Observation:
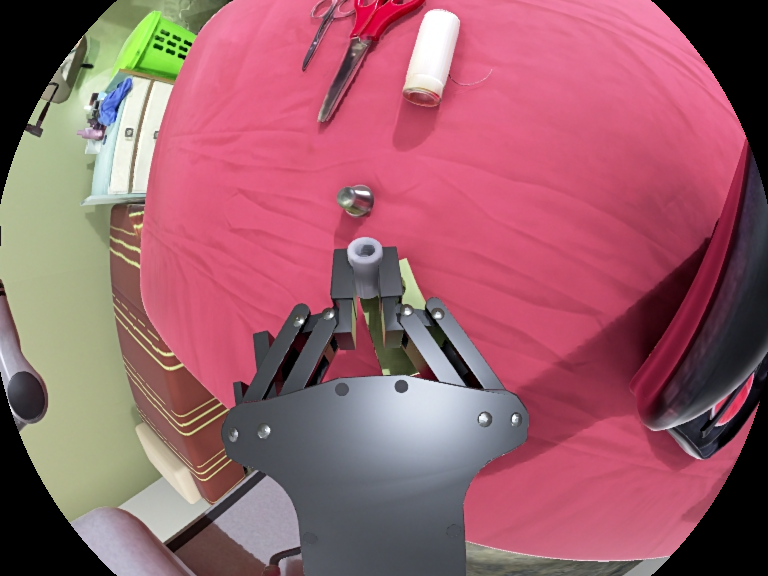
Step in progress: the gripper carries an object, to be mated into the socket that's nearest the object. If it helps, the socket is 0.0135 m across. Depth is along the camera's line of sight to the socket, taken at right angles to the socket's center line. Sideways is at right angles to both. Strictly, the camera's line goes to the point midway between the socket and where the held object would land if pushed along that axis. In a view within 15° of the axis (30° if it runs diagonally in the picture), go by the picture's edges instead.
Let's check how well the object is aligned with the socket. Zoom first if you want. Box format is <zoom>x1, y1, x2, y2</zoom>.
<zoom>280, 210, 410, 340</zoom>
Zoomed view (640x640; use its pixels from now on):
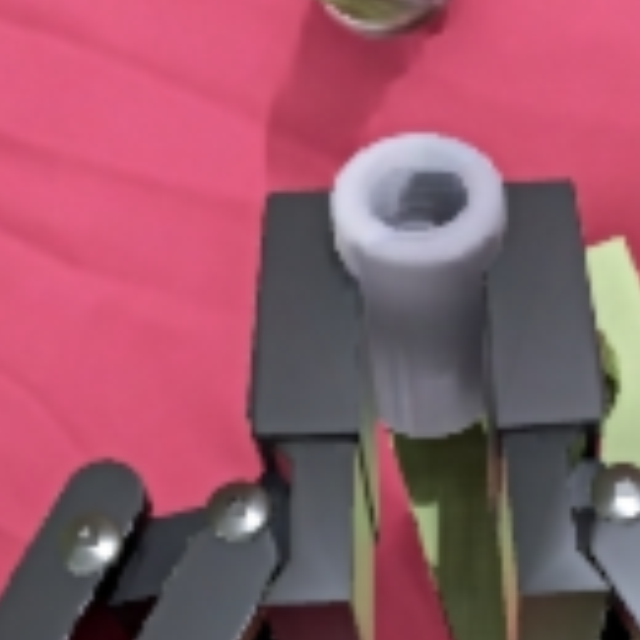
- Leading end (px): (428, 379)
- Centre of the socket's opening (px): (544, 379)
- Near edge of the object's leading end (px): (461, 435)
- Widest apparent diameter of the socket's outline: 153 px
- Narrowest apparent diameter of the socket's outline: 141 px
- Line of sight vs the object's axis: 32°
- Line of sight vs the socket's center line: 20°
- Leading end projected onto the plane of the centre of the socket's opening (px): (440, 396)
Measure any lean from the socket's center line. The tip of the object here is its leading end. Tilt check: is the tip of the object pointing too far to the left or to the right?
left
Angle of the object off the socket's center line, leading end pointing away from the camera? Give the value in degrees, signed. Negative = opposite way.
-7
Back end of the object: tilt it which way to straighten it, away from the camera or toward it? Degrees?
Toward the camera, 7°
